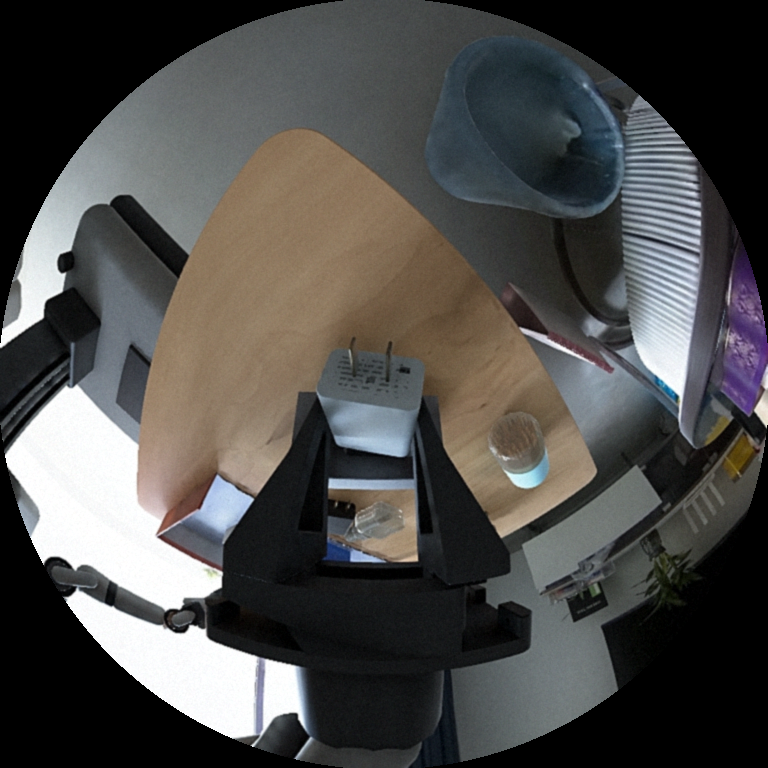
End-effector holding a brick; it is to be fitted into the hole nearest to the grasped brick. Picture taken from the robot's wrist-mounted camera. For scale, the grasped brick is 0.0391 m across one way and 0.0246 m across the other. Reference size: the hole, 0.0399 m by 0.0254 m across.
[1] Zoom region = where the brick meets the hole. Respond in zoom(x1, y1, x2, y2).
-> zoom(270, 300, 450, 480)
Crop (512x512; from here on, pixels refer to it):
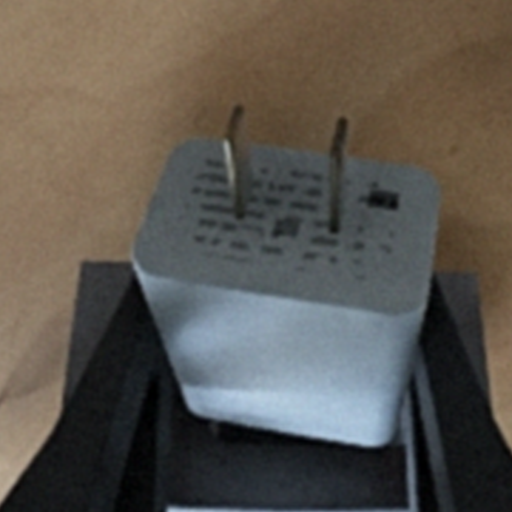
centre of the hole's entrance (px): [314, 382]
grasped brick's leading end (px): [298, 373]
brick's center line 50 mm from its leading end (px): [288, 206]
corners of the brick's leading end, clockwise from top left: [213, 301], [411, 332], [393, 451], [180, 413]
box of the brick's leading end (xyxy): [180, 301, 411, 451]
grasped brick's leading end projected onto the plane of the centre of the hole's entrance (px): [297, 383]
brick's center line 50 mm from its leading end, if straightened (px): [321, 237]
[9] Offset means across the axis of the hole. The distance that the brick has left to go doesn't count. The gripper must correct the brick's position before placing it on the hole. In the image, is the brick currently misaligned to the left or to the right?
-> To the left
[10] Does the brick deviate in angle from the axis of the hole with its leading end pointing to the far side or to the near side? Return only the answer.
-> near side
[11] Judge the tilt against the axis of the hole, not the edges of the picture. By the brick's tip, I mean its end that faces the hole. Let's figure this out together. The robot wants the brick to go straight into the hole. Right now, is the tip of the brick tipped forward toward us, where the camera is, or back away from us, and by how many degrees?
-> Forward toward us, 4 degrees.
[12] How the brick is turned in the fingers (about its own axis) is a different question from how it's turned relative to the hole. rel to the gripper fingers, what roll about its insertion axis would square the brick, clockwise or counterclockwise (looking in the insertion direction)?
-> counterclockwise
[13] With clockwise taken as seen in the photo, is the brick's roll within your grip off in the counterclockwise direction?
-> No
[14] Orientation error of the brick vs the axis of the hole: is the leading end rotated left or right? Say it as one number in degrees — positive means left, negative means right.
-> -6
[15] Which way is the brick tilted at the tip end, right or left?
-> Right
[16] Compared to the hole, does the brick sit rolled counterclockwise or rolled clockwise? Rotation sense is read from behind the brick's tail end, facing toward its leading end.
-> clockwise
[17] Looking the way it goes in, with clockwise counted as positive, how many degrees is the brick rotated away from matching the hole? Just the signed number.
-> +11
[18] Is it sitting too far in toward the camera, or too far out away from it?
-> Too far in toward the camera
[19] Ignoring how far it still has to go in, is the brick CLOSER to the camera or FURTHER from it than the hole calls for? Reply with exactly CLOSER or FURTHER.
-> CLOSER
